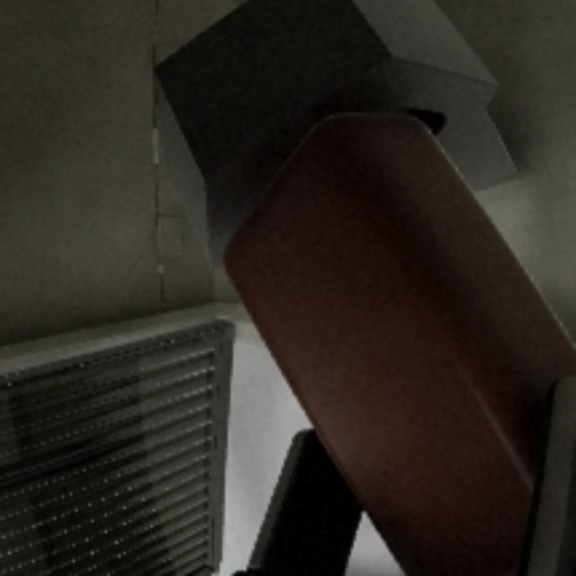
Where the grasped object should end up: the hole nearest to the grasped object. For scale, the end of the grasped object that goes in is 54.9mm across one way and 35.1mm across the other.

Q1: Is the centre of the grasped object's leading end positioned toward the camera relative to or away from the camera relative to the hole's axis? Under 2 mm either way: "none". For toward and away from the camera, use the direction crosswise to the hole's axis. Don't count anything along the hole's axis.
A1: Toward

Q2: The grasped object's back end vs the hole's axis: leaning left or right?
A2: Right

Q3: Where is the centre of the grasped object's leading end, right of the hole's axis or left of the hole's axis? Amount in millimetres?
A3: Left, 9.5 mm
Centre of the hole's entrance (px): (351, 178)
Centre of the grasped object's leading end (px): (307, 178)
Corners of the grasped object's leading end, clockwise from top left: (319, 108), (405, 110), (299, 228), (217, 245)
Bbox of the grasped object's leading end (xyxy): [217, 108, 405, 245]
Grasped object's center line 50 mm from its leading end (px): (421, 361)
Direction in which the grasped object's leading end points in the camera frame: [-0.52, -0.83, 0.20]
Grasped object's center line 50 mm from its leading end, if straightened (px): (413, 365)
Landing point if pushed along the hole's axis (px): (302, 169)
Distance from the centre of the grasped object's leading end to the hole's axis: 21.3 mm
